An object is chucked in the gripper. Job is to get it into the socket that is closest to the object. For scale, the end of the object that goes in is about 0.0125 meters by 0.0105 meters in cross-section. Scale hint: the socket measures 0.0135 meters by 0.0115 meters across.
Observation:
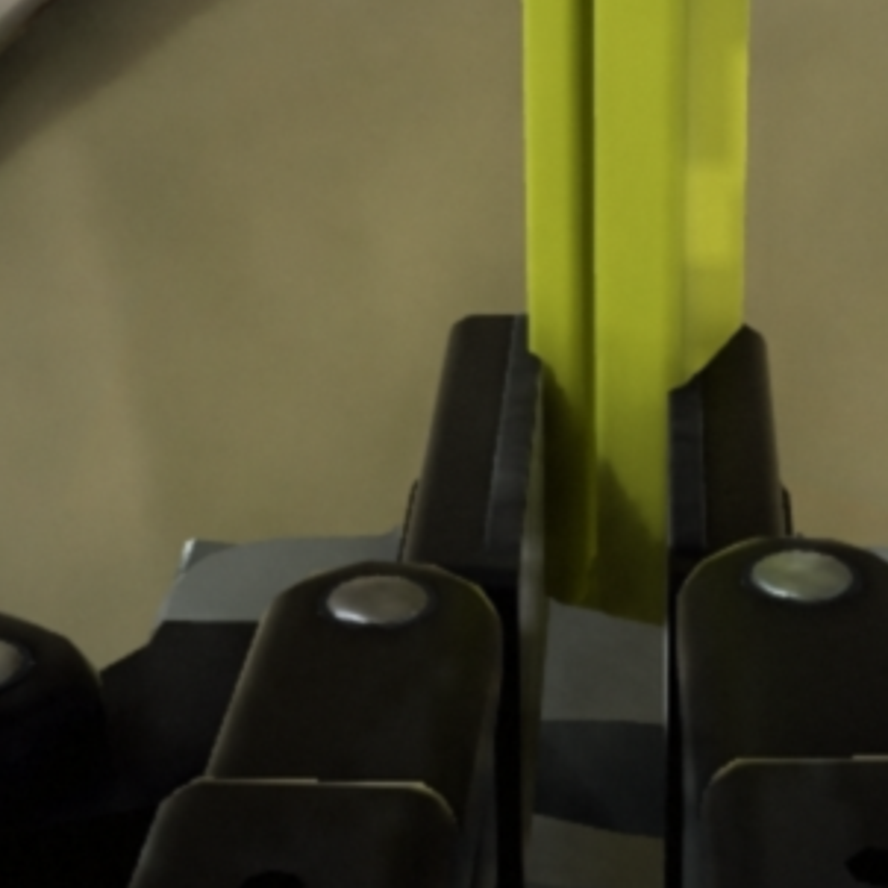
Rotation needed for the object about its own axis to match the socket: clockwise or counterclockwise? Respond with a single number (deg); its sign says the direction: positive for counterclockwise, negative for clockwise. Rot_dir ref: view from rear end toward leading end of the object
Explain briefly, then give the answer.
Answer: Across its leading end, its midline runs from [561, 575] to [706, 603]
Matched to the socket, that would run from [555, 589] to [711, 589]
So it's rolled about 21° clockwise
Answer: 21

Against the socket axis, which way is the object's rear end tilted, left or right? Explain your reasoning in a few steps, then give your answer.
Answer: Leading end at [633, 589]
30 mm back along its center line: [634, 155]
If it were straight, that would be at [697, 159]
The difference has a component of 63.2 px left
At about 16.6 px/mm, that's 63.2 / 16.6 = 3.8 mm
Its rear end leans asin(3.8 / 30) = 7° that way, so its leading end points right
Answer: Left

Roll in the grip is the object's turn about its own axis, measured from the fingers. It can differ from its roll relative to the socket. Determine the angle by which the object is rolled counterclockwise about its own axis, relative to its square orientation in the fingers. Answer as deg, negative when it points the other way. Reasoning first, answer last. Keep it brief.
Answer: Across its leading end, its midline runs from [561, 575] to [706, 603]
Square in the fingers, that would run from [555, 588] to [711, 590]
So it's rolled about 20° clockwise
Answer: -20

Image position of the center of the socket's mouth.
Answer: [610, 773]

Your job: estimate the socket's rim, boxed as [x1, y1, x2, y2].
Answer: [523, 719, 696, 840]

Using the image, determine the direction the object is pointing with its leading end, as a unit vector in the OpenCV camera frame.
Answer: [0.01, 0.91, 0.42]

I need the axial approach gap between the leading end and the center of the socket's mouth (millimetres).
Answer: 13.8

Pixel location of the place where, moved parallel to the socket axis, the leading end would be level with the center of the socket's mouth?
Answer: [606, 766]
